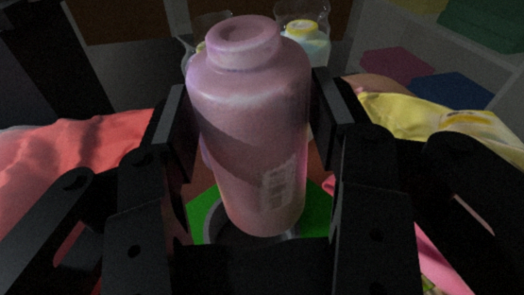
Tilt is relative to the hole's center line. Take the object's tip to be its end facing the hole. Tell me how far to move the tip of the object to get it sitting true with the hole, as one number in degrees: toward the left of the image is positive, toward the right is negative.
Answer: 5°
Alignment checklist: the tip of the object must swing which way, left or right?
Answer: left
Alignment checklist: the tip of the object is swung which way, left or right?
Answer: right
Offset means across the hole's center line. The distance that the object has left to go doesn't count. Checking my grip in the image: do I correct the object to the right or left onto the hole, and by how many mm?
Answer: Left, 9 mm
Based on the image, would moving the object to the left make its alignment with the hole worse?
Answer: No
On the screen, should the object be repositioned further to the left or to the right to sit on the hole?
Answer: It should be repositioned further to the left.
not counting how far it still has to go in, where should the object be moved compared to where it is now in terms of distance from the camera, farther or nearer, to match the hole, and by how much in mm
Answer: nearer, 18 mm
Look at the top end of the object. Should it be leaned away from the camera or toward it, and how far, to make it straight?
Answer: Away from the camera, 4 degrees
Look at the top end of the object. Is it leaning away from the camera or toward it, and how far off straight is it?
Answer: Toward the camera, 4 degrees
